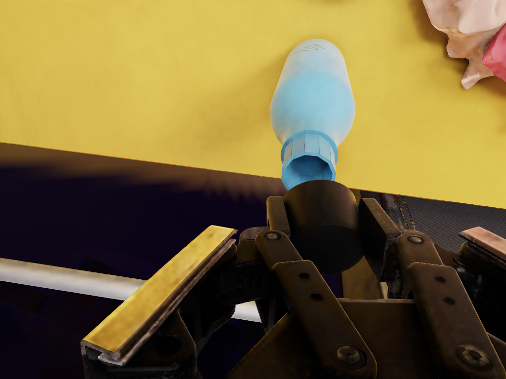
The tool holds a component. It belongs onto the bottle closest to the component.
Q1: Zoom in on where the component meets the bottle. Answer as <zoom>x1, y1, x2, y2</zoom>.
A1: <zoom>190, 50, 400, 260</zoom>
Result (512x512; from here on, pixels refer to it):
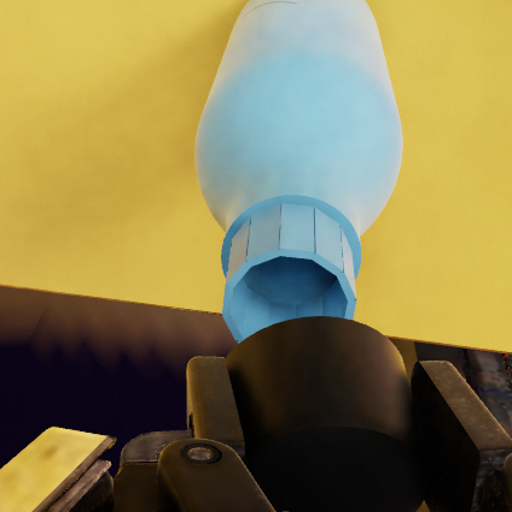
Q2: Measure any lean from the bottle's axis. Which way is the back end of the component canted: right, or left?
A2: It's canted right.
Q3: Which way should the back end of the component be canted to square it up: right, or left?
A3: It should be canted left.
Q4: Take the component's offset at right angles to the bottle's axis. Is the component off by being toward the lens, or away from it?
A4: Toward the lens, 5 mm.
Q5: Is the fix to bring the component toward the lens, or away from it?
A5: Away from the lens, 5 mm.
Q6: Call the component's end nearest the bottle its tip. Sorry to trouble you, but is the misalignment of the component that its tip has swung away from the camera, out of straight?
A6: No
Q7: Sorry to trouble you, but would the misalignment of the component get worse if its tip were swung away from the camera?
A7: No
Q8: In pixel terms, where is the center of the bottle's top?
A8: (288,308)
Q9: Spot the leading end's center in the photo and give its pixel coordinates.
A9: (308,385)
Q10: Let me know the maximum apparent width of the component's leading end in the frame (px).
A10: 191
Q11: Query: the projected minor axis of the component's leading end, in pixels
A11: 129
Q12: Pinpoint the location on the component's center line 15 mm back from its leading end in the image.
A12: (318,443)
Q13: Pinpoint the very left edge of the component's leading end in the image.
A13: (214,392)
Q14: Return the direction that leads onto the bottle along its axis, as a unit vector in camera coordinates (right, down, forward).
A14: [0.14, -0.54, 0.83]
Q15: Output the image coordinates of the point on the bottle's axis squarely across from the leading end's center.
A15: (285,405)
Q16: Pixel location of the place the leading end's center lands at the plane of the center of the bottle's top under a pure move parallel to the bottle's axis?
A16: (308,290)
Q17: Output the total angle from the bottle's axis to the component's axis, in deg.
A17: 12
